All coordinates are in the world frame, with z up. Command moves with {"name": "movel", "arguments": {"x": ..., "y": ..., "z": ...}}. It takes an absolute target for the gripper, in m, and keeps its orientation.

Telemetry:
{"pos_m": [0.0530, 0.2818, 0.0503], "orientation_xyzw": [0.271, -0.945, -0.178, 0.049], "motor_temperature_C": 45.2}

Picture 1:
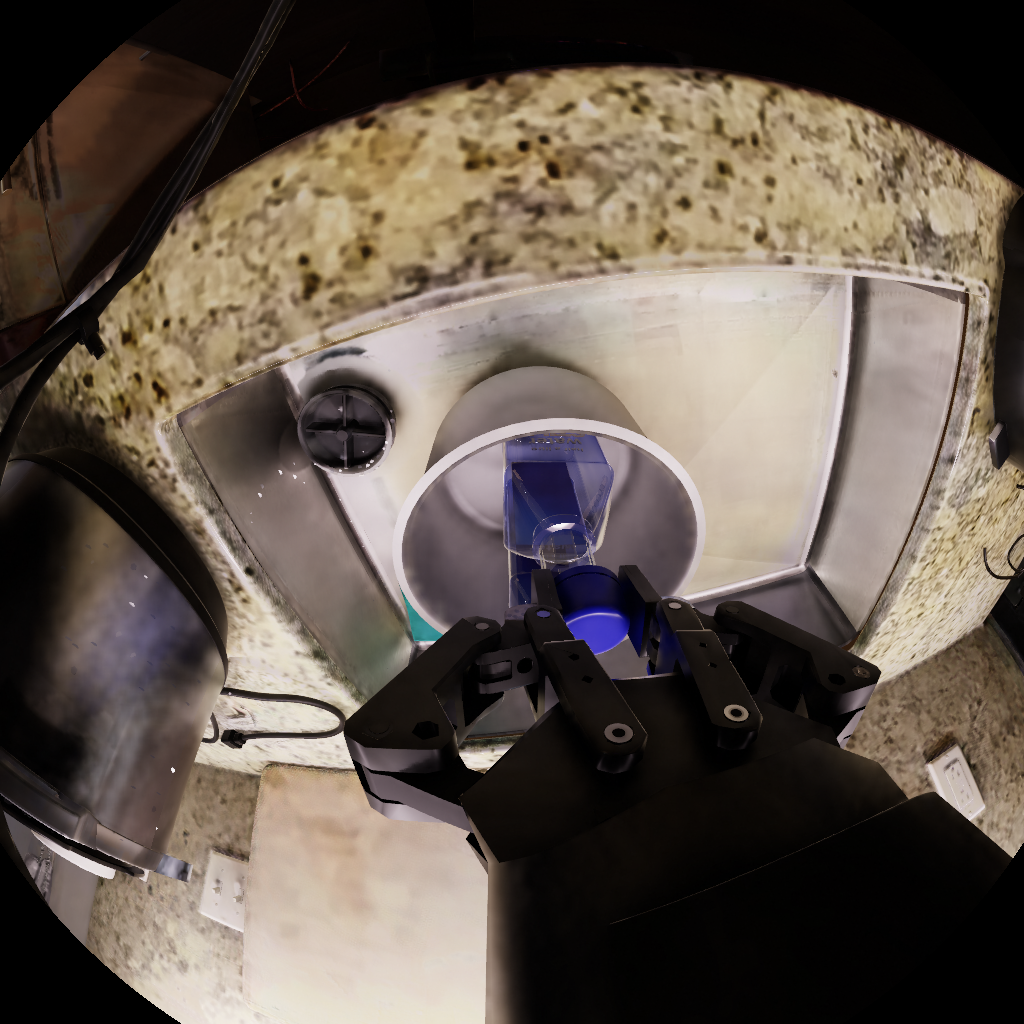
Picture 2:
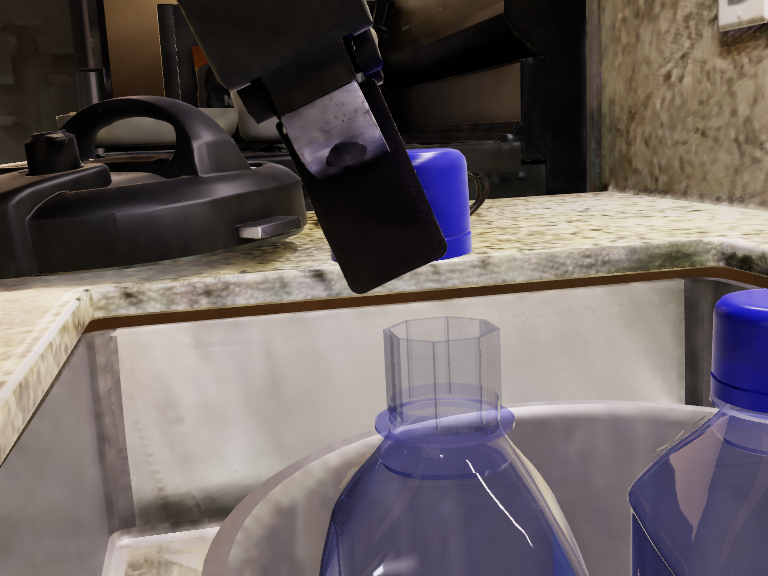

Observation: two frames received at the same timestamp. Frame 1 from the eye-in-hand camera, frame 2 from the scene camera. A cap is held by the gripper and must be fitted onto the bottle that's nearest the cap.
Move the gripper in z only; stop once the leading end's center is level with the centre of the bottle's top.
{"name": "movel", "arguments": {"x": 0.0530, "y": 0.2818, "z": 0.0332}}

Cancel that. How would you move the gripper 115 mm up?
{"name": "movel", "arguments": {"x": 0.0530, "y": 0.2818, "z": 0.1653}}
